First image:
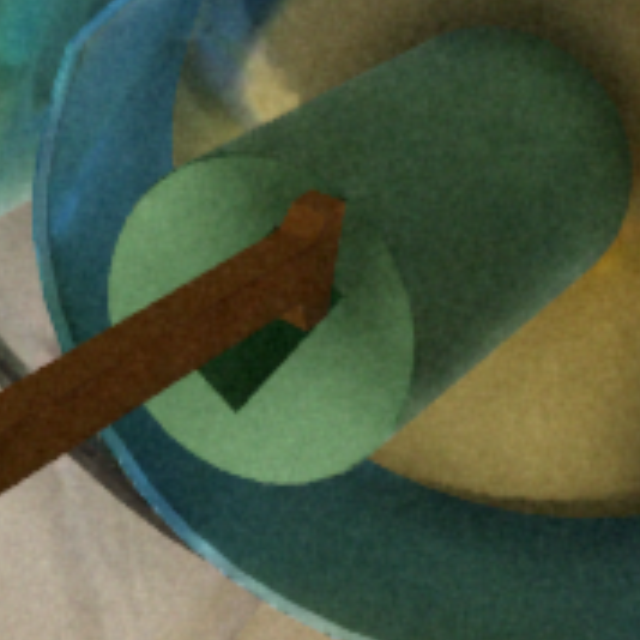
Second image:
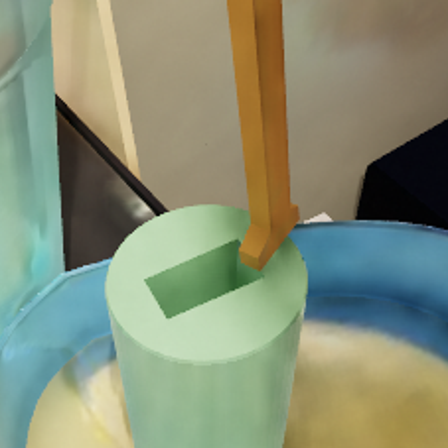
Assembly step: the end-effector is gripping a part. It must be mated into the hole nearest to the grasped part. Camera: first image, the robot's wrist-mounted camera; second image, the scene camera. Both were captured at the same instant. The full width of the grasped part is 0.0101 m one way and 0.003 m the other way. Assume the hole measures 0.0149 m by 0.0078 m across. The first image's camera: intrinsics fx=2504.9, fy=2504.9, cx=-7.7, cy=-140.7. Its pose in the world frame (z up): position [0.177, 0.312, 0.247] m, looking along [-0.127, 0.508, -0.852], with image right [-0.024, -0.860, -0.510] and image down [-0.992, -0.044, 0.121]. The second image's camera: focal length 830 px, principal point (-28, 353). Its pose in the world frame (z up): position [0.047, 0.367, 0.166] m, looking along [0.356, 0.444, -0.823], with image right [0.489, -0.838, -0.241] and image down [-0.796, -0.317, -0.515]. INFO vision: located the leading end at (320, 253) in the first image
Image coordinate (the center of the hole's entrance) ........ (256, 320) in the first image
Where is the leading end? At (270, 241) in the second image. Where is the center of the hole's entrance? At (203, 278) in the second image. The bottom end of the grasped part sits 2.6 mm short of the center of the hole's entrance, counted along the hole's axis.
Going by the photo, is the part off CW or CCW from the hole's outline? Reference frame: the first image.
It's off 29° CCW.
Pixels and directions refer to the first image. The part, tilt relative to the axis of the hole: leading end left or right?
Right
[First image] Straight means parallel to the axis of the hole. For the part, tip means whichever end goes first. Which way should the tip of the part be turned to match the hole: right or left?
Left
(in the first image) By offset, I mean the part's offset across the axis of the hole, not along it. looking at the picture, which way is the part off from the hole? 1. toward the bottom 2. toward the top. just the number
2
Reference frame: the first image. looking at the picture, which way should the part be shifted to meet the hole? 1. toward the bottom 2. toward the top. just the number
1
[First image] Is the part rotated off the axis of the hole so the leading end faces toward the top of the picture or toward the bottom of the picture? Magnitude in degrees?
3° up
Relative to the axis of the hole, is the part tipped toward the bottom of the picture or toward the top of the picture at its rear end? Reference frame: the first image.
Down
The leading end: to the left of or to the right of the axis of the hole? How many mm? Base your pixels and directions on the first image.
6.6 mm right
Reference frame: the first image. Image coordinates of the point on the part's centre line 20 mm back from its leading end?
(188, 334)
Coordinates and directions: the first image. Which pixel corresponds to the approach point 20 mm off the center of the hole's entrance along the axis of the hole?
(143, 394)
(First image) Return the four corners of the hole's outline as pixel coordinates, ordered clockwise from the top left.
(275, 224), (345, 295), (236, 413), (170, 343)
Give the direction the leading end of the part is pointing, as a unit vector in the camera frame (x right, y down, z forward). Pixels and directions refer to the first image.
[0.58, -0.17, 0.80]
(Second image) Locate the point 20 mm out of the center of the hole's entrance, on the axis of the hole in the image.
(201, 181)
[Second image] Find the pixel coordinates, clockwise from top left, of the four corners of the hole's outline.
(142, 280), (237, 238), (266, 276), (167, 319)
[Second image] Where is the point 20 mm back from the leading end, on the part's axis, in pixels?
(262, 140)
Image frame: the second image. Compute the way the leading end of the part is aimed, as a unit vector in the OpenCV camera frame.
[0.34, 0.50, 0.80]
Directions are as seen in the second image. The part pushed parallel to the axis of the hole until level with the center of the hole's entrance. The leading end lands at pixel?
(269, 253)
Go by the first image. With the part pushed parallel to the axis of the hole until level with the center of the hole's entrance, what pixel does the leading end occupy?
(333, 244)
